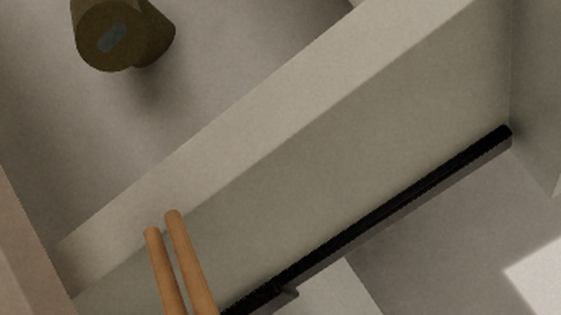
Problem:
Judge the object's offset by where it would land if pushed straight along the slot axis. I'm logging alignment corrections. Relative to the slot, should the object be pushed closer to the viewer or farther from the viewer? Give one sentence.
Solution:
It should be pushed closer to the viewer.
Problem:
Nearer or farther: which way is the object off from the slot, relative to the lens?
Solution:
Farther
